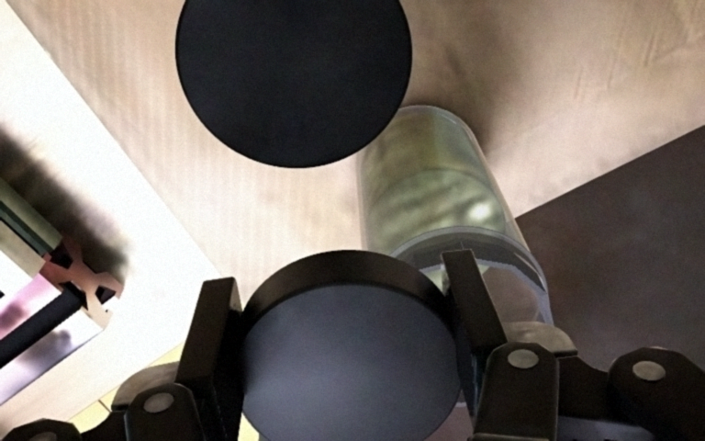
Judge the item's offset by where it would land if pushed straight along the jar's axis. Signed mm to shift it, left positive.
-27 mm
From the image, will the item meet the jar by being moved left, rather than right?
No
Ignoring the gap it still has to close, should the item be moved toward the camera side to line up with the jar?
No
